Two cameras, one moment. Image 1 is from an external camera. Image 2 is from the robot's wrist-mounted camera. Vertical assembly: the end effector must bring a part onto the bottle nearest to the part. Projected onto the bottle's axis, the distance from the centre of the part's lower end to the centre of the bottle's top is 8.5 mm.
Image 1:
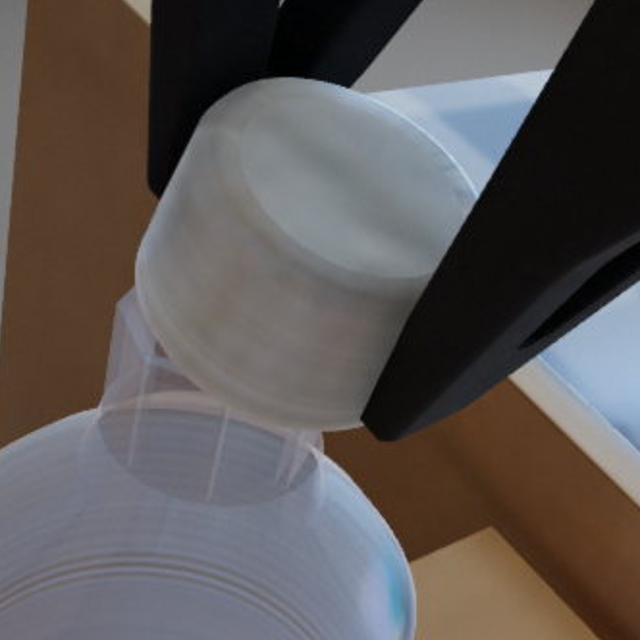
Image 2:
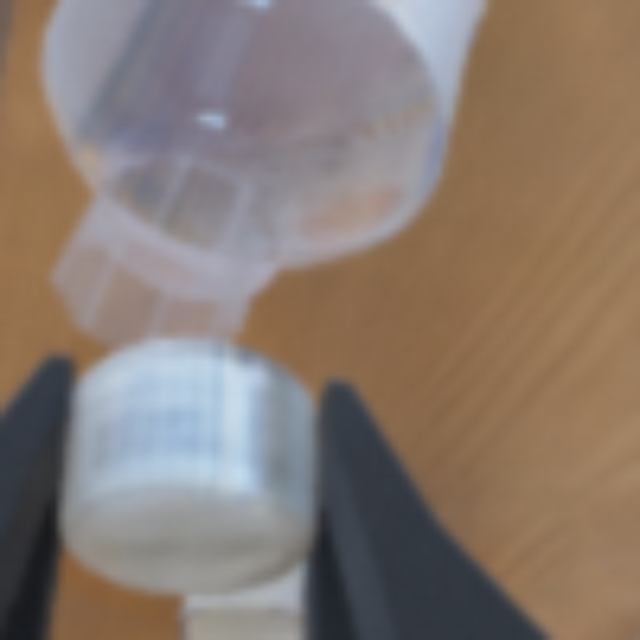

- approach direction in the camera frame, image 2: [0.24, -0.78, 0.58]
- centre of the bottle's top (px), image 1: (232, 322)
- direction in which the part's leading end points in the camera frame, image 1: [-0.46, 0.57, 0.68]
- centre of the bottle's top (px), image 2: (143, 305)
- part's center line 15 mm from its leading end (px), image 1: (336, 217)
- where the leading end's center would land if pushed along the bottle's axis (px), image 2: (212, 349)
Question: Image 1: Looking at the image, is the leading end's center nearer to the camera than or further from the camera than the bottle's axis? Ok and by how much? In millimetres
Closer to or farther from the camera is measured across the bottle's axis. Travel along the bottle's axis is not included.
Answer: nearer, 9.4 mm
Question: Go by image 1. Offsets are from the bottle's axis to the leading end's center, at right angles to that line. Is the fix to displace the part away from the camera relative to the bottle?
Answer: Yes
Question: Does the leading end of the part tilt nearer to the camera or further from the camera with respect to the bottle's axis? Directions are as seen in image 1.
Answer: further
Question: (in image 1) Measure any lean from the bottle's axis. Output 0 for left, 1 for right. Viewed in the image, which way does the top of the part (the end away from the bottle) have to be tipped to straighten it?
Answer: 0
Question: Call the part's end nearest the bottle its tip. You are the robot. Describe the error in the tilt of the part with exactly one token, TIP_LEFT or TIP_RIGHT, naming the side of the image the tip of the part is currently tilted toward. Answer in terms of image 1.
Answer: TIP_LEFT
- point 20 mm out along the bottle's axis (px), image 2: (87, 437)
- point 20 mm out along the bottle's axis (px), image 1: (267, 161)
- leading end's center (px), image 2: (192, 403)
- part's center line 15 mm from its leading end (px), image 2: (188, 513)
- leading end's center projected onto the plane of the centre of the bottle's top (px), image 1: (261, 385)
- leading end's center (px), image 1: (276, 320)
